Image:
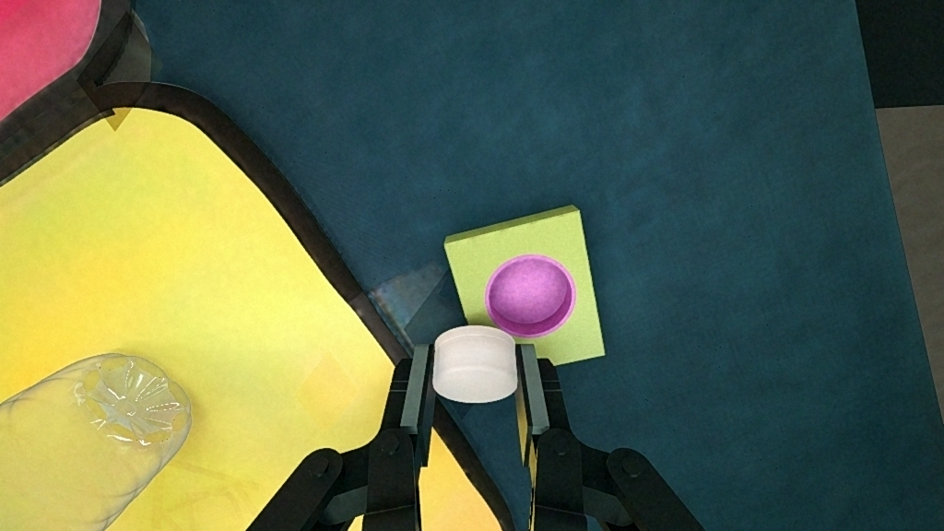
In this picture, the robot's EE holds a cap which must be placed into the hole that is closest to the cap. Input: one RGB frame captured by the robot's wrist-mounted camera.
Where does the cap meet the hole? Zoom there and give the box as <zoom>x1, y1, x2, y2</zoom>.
<zoom>250, 110, 580, 440</zoom>
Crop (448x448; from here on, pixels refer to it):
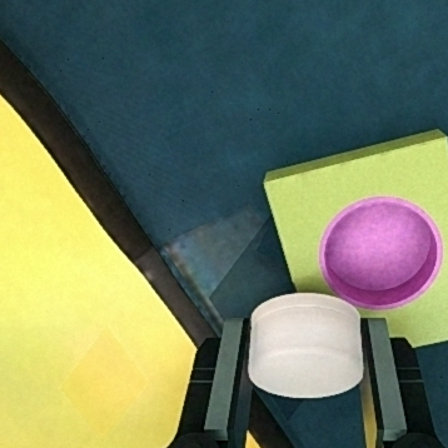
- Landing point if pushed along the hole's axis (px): [306, 298]
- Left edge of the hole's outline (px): [324, 261]

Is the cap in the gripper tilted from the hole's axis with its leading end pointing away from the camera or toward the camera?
Toward

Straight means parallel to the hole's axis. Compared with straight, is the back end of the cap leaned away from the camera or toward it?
Away from the camera

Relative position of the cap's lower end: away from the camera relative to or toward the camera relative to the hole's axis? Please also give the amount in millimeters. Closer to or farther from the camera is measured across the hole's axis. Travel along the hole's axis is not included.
11.9 mm away

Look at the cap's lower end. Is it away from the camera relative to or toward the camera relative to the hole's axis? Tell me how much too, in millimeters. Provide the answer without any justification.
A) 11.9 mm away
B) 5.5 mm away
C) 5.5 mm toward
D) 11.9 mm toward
A
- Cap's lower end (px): [305, 321]
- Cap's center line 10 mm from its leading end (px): [305, 353]

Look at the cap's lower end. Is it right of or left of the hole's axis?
Left

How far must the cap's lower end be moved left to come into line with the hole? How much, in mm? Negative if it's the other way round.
-24.5
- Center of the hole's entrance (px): [380, 255]
